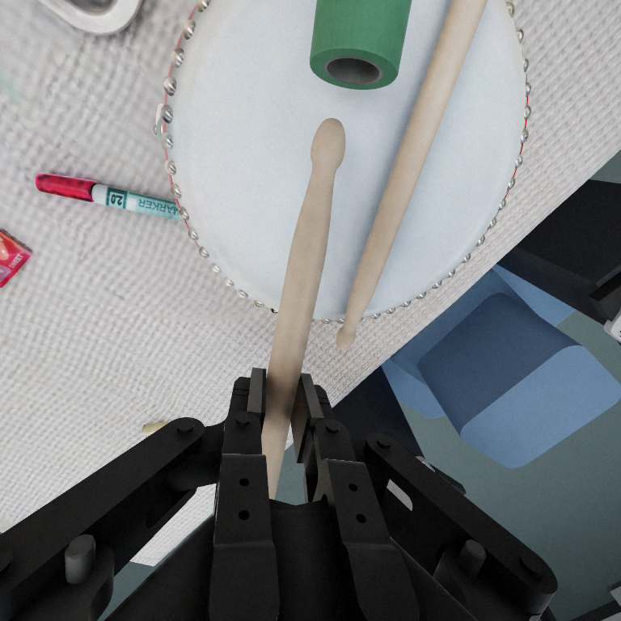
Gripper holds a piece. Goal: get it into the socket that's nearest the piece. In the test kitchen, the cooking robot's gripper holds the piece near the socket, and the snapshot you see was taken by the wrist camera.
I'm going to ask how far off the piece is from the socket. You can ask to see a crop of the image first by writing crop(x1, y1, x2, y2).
crop(210, 10, 440, 240)
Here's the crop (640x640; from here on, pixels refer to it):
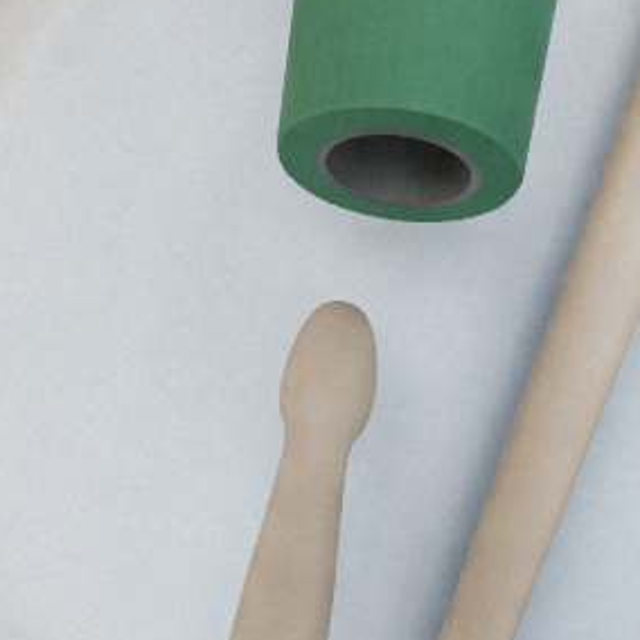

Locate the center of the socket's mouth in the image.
(397, 171)

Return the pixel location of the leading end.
(344, 304)

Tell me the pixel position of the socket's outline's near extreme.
(404, 136)

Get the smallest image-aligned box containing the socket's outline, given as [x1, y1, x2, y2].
[325, 134, 471, 204]

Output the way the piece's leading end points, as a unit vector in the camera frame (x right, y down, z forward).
[0.19, -0.95, -0.26]

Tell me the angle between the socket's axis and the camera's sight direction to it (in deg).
69°

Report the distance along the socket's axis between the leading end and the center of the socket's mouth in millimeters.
13.1 mm

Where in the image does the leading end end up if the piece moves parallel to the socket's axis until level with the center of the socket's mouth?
(360, 194)

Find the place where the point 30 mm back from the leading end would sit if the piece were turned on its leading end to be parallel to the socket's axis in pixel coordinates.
(311, 532)

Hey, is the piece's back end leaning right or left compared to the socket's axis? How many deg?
left, 3°

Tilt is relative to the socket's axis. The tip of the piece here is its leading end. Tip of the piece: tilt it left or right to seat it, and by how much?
Left by 3°

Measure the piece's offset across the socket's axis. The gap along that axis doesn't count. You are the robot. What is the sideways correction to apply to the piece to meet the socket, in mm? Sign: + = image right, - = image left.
+4.3 mm

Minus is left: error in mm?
-4.3 mm

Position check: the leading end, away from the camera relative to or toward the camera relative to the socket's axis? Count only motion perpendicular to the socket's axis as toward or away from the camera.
away
